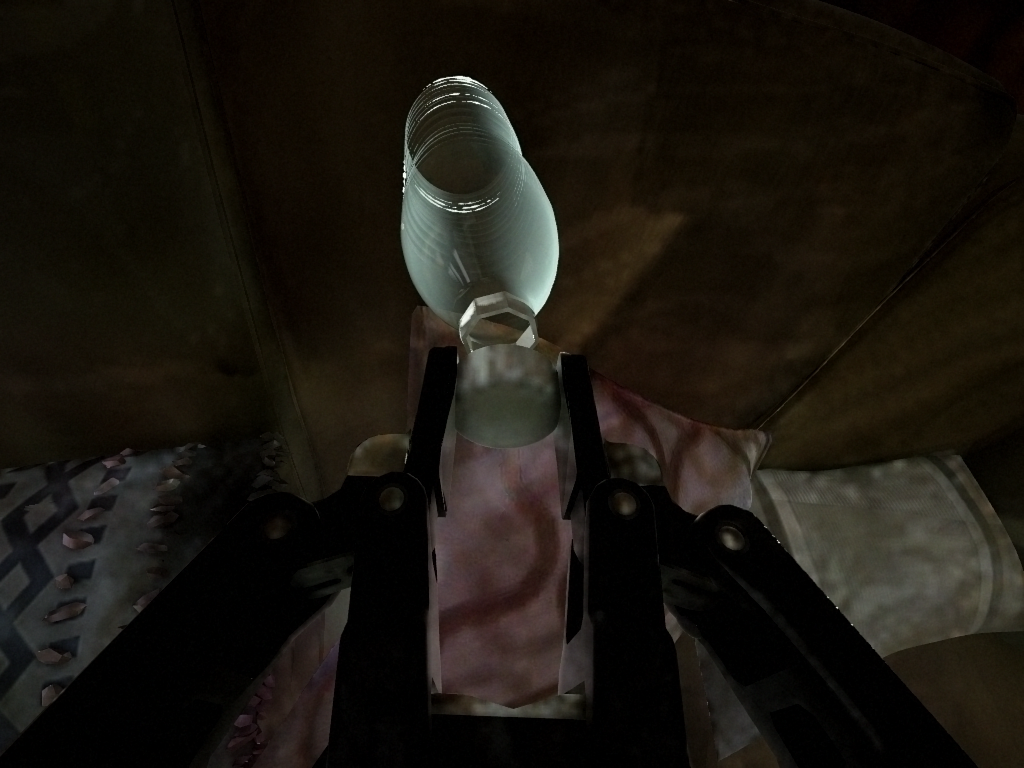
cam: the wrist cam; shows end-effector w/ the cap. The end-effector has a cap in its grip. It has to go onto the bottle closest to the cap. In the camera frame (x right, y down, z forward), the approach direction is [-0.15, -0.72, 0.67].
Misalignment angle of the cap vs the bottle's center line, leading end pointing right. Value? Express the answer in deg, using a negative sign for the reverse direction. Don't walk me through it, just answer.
+7
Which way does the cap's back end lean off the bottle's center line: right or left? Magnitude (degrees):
7° left
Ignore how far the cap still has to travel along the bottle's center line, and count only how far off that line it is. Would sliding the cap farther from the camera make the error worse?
No
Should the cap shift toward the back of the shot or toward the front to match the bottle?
Toward the back
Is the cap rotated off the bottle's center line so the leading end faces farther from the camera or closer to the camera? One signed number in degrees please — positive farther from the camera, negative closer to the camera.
+1
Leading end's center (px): (505, 384)
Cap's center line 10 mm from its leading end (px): (505, 412)
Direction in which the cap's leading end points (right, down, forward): [-0.01, -0.73, 0.69]
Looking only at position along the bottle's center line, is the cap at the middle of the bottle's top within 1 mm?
No
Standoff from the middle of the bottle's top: 21 mm
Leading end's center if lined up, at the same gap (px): (510, 388)
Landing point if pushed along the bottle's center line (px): (496, 335)
